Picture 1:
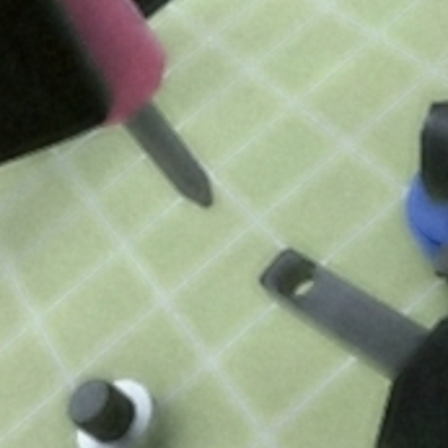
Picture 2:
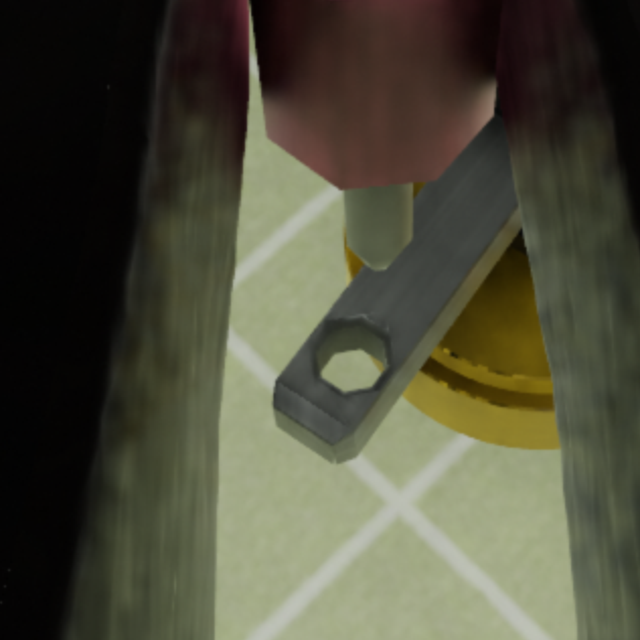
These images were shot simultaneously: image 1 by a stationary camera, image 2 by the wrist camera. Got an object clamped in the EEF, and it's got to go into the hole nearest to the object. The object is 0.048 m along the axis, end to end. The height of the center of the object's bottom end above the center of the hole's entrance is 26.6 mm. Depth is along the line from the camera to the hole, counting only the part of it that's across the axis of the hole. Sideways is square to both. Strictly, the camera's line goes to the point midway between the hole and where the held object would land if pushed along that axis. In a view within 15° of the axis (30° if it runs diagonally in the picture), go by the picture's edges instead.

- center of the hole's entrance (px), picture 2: [351, 355]
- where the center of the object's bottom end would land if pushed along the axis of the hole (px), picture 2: [381, 388]
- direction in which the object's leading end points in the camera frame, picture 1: [0.39, 0.56, 0.73]
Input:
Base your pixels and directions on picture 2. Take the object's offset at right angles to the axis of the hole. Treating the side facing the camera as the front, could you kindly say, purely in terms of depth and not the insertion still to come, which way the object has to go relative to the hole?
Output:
Toward the back
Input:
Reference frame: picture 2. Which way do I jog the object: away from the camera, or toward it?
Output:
away
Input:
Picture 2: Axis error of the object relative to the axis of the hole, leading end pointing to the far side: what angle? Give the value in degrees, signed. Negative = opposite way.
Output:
1
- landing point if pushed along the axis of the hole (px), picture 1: [277, 292]
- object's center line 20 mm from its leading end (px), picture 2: [376, 133]
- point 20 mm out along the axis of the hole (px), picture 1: [249, 212]
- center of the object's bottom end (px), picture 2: [378, 259]
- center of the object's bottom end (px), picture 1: [208, 204]
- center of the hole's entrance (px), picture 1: [296, 278]
